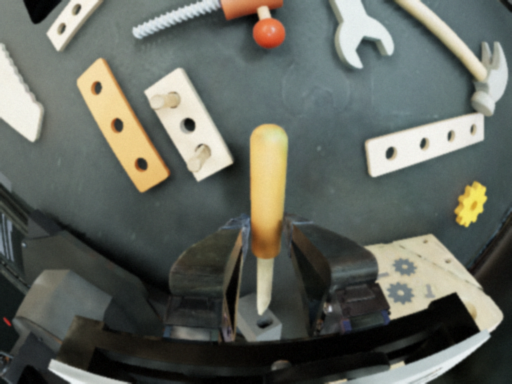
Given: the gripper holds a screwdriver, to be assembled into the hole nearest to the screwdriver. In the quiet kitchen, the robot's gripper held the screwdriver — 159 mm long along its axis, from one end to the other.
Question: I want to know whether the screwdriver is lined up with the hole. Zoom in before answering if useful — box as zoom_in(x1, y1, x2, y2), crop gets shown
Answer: zoom_in(210, 250, 310, 350)
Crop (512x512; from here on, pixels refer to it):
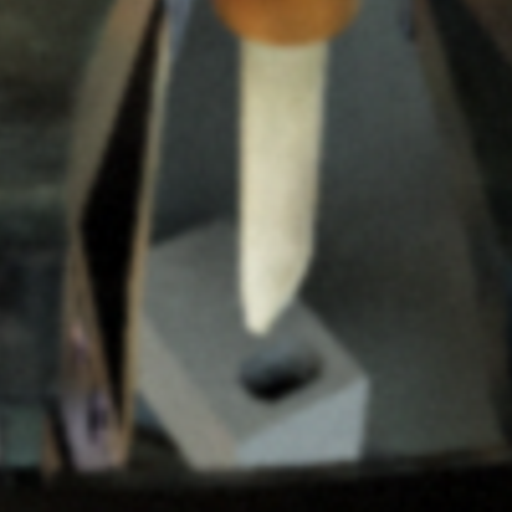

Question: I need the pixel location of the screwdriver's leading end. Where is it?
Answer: (273, 308)

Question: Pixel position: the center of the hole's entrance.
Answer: (281, 369)

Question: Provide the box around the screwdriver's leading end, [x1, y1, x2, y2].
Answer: [246, 279, 299, 337]

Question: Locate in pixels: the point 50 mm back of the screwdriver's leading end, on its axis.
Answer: (281, 126)

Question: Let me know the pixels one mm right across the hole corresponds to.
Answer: 5.7

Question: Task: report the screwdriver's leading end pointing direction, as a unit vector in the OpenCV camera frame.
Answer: [0.00, 0.88, 0.48]

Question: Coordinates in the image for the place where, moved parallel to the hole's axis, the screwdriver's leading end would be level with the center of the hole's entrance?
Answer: (272, 342)

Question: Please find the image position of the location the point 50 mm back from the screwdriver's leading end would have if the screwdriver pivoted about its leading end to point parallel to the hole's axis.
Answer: (277, 106)

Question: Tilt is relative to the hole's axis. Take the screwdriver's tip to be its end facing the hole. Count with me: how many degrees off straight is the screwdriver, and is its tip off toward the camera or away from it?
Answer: 4.6 degrees, away from the camera.

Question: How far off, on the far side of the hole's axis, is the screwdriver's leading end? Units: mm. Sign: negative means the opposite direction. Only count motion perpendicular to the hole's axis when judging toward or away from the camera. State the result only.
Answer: 6.2

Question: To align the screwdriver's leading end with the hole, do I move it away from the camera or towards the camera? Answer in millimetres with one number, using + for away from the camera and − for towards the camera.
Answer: -6.2

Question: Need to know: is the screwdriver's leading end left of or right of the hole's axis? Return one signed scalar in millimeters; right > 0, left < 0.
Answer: -1.7

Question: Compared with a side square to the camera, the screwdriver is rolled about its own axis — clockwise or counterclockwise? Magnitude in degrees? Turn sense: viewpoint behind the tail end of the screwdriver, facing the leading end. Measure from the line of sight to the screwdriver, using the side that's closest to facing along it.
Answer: Clockwise, 27.8 degrees
